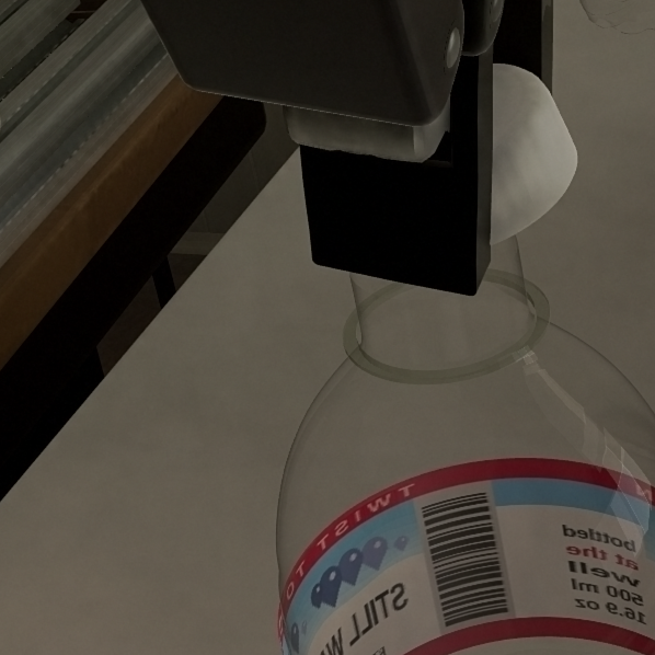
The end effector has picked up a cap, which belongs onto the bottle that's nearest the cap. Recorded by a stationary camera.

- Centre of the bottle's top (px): (432, 254)
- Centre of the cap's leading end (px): (474, 192)
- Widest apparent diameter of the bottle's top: 172 px
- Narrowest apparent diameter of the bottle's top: 84 px
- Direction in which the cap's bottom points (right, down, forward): [0.43, 0.80, 0.42]
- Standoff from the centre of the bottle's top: 6.0 mm
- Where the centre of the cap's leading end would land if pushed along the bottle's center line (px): (481, 232)
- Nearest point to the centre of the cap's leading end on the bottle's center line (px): (424, 214)

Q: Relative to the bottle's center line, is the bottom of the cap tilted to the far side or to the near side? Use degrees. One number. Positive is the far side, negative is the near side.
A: 3

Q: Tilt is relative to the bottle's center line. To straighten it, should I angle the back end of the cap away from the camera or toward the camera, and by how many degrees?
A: Away from the camera, 3 degrees

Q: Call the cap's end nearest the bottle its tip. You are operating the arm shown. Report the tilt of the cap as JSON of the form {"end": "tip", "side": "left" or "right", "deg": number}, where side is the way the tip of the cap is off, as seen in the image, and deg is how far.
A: {"end": "tip", "side": "right", "deg": 13}

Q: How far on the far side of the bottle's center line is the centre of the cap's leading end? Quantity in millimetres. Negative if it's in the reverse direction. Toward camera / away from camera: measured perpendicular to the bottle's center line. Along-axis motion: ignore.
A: 3.7

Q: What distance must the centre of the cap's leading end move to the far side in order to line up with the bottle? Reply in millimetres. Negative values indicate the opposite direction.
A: -3.7
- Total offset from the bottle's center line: 7.8 mm
